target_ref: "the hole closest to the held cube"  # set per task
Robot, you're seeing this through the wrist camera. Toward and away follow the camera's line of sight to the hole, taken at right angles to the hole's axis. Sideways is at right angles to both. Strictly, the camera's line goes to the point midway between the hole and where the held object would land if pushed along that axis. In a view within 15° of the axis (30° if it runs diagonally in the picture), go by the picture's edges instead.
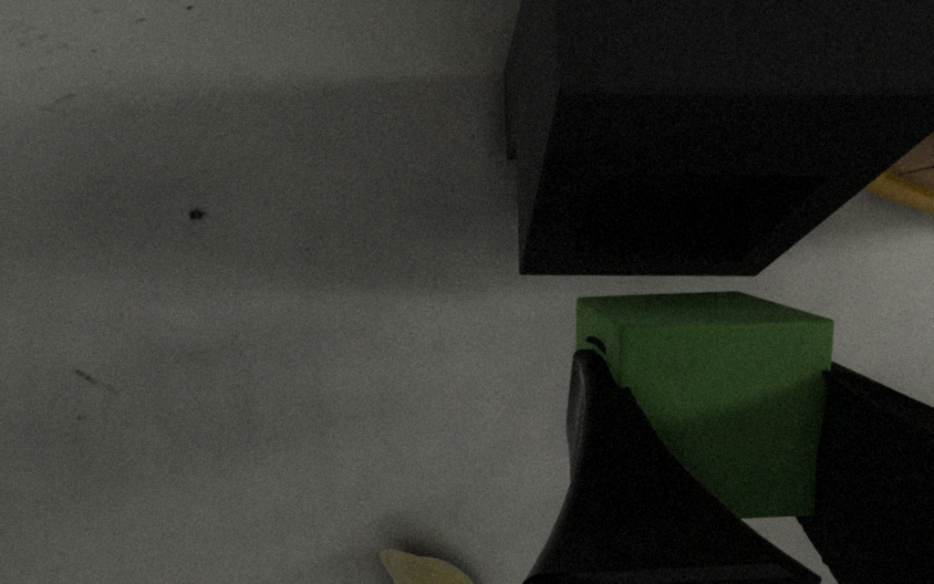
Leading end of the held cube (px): (688, 305)
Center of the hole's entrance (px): (680, 224)
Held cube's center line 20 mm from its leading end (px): (686, 409)
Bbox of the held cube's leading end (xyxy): [575, 290, 839, 325]
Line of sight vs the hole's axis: 65°
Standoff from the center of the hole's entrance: 16.4 mm
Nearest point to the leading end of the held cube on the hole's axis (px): (690, 304)
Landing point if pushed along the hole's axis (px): (678, 225)
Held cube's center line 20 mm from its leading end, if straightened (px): (701, 413)
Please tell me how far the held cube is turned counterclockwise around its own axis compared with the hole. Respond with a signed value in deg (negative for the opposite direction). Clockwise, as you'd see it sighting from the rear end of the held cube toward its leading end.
-1
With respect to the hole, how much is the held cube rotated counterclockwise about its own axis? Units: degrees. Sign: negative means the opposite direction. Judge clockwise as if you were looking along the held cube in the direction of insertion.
-1
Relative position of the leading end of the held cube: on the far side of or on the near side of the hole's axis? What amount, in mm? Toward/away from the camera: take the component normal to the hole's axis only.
Far side, 0.5 mm
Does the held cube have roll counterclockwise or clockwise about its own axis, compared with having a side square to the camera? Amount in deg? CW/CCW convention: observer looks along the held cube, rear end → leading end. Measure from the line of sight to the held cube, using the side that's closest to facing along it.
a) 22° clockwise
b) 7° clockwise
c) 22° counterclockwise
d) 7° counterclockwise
a
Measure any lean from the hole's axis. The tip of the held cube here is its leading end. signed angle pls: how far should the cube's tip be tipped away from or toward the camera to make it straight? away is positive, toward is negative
+26°
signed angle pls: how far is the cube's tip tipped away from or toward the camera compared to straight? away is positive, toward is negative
-26°
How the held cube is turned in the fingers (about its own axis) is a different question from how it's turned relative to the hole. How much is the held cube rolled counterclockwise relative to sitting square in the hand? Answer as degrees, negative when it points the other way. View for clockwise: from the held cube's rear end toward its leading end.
0
